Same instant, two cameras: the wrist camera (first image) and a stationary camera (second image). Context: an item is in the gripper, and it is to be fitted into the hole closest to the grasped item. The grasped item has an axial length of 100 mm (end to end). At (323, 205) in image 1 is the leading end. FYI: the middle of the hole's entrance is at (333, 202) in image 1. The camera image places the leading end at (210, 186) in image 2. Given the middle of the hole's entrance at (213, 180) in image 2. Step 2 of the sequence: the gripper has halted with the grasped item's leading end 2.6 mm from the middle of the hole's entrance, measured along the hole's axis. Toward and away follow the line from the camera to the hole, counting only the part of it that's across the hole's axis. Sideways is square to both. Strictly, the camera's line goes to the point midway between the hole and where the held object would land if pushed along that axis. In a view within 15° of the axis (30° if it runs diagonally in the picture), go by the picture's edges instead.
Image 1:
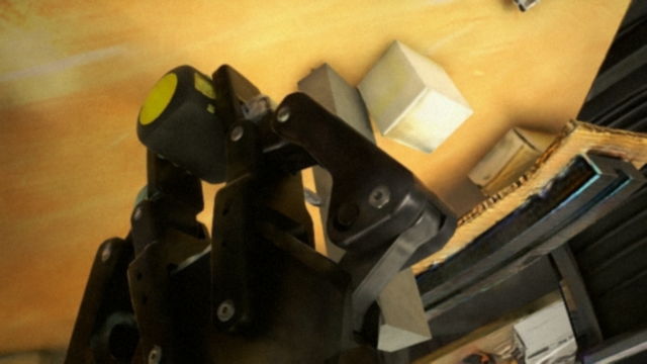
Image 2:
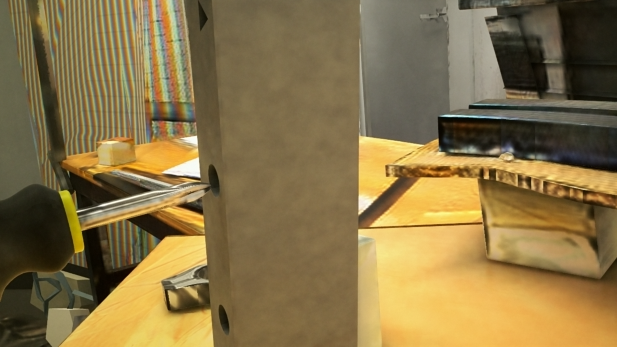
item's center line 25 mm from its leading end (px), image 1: (290, 184)
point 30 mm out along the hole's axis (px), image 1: (295, 180)
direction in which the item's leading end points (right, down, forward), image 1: [0.61, 0.43, 0.66]
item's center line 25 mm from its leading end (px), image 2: (122, 209)
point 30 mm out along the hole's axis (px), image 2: (109, 200)
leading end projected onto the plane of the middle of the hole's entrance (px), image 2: (219, 184)
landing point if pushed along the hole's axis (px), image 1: (326, 207)
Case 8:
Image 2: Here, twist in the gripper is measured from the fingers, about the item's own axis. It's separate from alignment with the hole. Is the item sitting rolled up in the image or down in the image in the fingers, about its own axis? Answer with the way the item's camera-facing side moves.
down
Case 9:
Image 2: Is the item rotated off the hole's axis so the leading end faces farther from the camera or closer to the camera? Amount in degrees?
1° closer
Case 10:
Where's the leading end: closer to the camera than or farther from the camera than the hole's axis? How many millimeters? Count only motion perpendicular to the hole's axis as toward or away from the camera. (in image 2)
4.4 mm closer
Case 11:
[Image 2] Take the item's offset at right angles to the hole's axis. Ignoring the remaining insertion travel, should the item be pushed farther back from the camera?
Yes.
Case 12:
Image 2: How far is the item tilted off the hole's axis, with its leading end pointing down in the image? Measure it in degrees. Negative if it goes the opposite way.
-4
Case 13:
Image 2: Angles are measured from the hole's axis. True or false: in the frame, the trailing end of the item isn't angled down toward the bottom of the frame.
False
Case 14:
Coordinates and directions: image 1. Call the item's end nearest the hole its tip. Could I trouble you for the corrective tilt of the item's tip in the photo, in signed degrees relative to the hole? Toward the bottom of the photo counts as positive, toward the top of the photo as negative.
-3°
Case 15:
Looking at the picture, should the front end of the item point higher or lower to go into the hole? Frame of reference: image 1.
higher
